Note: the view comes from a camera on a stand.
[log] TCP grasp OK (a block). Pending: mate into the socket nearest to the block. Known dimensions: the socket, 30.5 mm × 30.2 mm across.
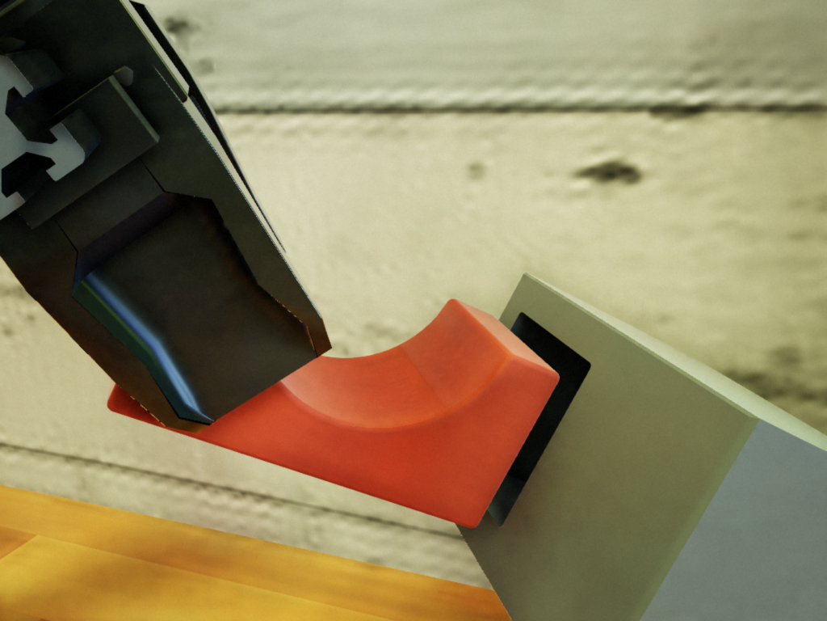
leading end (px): (487, 416)
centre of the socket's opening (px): (511, 411)

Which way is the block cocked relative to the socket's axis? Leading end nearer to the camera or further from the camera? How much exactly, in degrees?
further, 2°
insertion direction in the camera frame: [0.85, 0.40, 0.34]
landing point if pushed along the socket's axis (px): (503, 423)
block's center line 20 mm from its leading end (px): (387, 376)

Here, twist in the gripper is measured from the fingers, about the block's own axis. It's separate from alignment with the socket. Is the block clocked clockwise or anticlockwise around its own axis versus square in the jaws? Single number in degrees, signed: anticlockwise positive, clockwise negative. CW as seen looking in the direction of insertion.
1
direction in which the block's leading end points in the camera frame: [0.85, 0.37, 0.37]
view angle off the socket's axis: 61°

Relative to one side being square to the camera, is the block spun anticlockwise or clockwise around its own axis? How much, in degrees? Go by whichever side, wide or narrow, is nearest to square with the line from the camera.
clockwise, 15°
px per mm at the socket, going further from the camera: 2.8

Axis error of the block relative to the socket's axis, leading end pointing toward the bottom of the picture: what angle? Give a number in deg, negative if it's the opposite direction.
-1

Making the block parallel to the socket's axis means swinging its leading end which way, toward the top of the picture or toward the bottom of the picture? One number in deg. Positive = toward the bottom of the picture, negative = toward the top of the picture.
1
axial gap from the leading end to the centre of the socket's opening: 3 mm

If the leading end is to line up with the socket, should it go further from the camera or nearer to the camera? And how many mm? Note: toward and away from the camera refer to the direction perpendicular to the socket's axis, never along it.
nearer, 1 mm
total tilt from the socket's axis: 2°
